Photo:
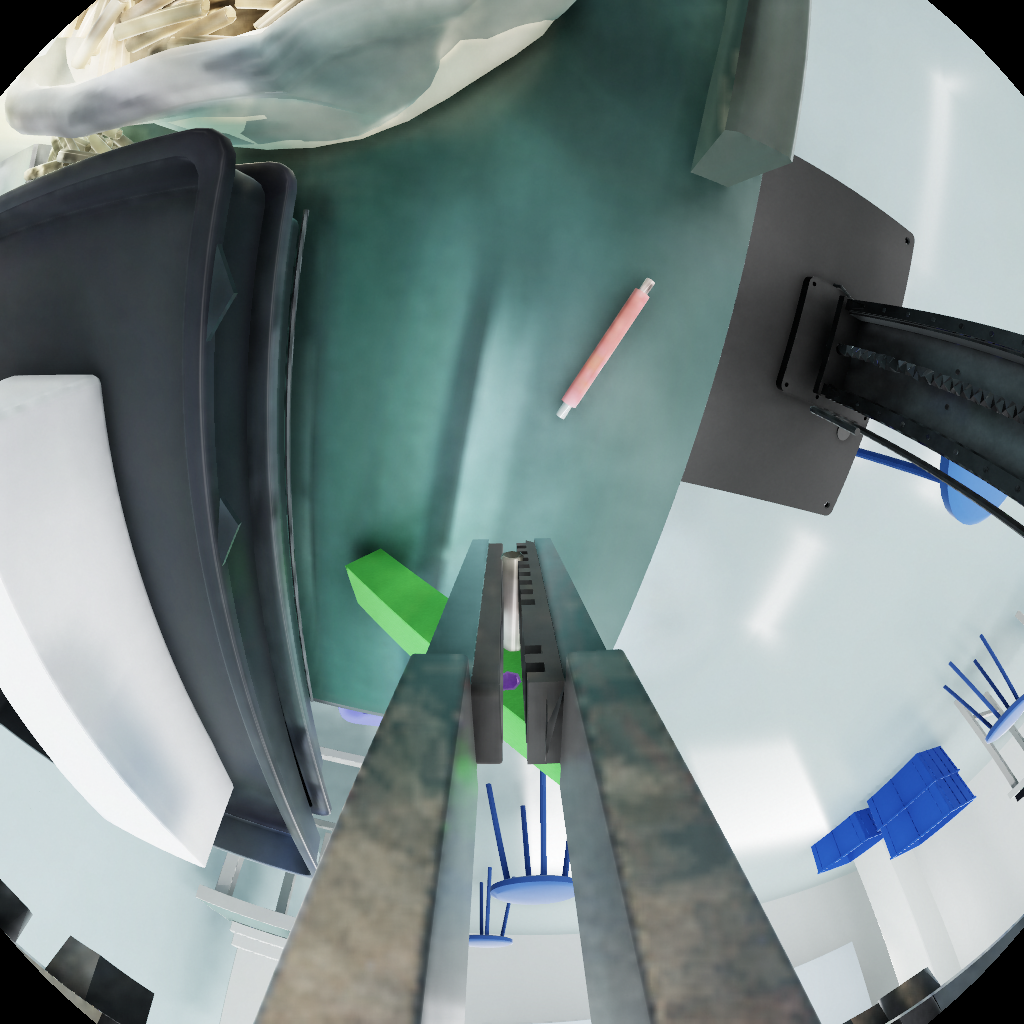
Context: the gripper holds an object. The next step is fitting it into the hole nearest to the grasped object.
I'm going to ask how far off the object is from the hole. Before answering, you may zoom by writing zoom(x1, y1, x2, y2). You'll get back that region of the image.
zoom(390, 550, 620, 780)
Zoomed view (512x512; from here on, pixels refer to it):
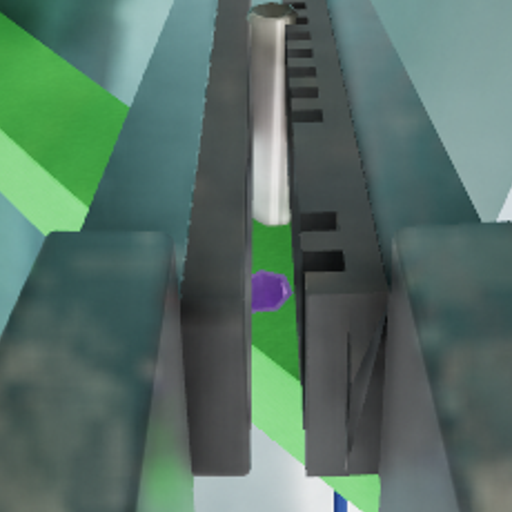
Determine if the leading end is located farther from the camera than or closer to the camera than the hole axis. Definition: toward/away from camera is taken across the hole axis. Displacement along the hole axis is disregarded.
closer
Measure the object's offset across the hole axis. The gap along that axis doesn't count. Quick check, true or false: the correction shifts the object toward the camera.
False
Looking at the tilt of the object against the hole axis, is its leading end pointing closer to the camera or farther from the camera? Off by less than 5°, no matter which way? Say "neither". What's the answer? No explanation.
closer
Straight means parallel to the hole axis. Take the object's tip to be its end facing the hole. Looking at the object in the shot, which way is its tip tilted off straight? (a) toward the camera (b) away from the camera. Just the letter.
a
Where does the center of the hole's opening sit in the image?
[262, 291]
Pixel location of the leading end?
[274, 215]
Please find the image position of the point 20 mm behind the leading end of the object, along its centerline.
[272, 20]
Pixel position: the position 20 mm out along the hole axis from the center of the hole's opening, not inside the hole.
[237, 147]
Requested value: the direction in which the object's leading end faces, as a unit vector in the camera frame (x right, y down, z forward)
[0.01, 0.96, 0.29]
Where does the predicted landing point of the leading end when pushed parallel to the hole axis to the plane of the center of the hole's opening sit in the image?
[288, 305]
